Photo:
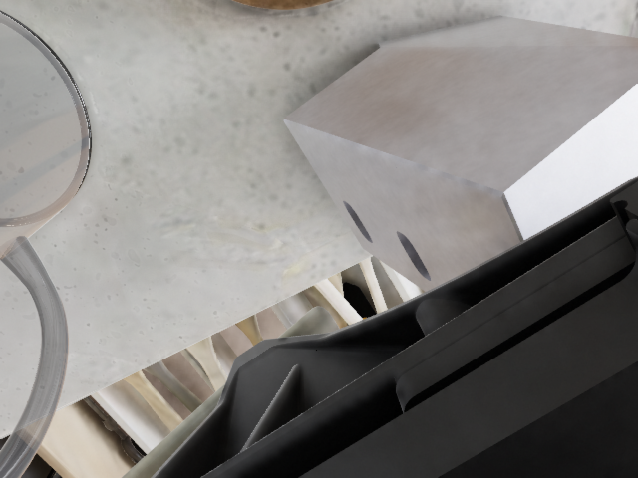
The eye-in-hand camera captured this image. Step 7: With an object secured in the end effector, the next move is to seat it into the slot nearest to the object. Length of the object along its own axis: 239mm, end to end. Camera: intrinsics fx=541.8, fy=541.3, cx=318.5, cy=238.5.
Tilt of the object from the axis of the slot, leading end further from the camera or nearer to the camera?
Further

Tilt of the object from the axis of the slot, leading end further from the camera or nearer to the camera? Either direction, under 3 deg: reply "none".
Further

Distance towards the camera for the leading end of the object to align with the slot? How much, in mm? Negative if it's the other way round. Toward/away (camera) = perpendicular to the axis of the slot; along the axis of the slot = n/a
-7

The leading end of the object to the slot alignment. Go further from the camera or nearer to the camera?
Further
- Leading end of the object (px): (334, 322)
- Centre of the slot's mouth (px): (413, 256)
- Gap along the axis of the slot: 35 mm
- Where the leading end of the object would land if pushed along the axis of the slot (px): (418, 253)
